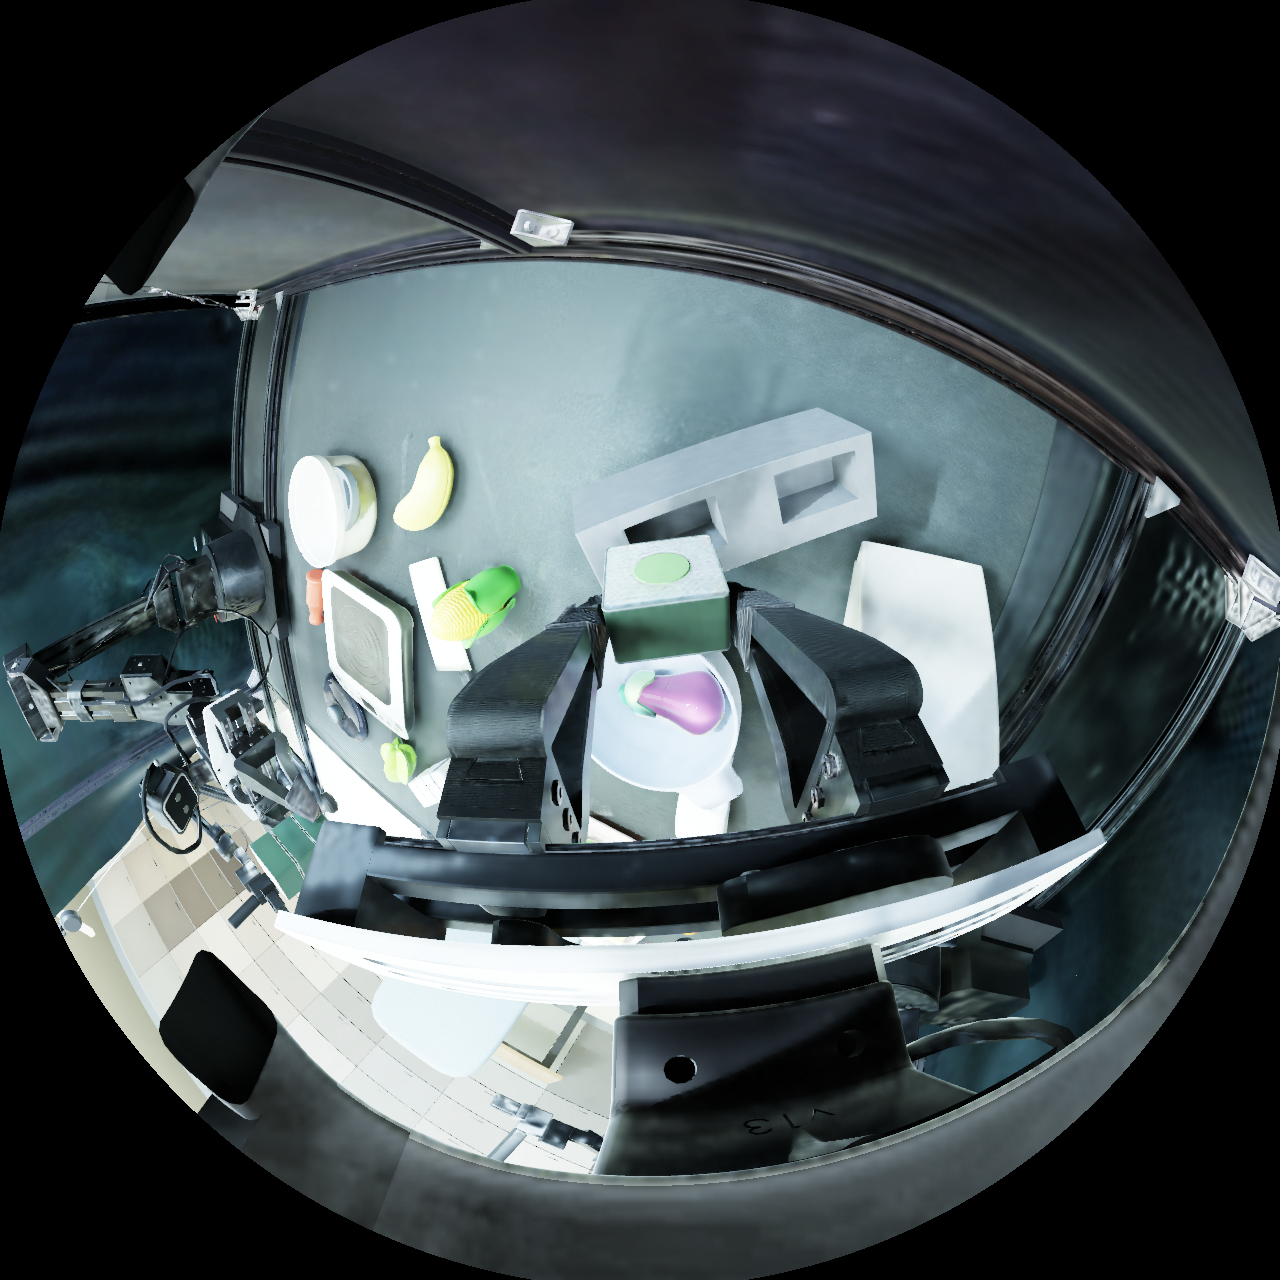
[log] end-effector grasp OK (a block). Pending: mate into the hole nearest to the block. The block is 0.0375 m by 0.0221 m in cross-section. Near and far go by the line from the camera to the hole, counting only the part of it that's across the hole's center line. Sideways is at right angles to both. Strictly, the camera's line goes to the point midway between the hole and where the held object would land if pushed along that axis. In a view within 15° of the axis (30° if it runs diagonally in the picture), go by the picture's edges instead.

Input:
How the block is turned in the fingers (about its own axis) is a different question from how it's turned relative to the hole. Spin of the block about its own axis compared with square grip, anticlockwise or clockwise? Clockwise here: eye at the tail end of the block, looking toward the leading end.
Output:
Anticlockwise

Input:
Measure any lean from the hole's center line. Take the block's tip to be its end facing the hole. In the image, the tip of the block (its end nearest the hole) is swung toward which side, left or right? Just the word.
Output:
right

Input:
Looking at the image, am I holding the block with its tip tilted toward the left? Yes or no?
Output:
No

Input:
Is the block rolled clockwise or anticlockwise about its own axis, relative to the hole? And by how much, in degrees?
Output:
Clockwise, 11°

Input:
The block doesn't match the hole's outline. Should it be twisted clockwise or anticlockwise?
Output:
anticlockwise
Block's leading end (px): [661, 565]
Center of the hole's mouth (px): [676, 537]
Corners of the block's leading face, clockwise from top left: [606, 547], [710, 533], [713, 583], [616, 596]
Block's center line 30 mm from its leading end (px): [667, 615]
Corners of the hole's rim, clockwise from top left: [620, 530], [714, 495], [728, 544], [640, 577]
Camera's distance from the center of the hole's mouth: 18.2 cm
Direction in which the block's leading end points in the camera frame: [-0.03, -0.65, 0.76]
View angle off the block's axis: 31°

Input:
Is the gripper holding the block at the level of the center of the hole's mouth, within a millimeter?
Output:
No
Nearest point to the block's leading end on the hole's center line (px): [688, 560]
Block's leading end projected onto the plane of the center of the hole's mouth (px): [652, 542]
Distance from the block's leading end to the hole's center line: 1.02 cm
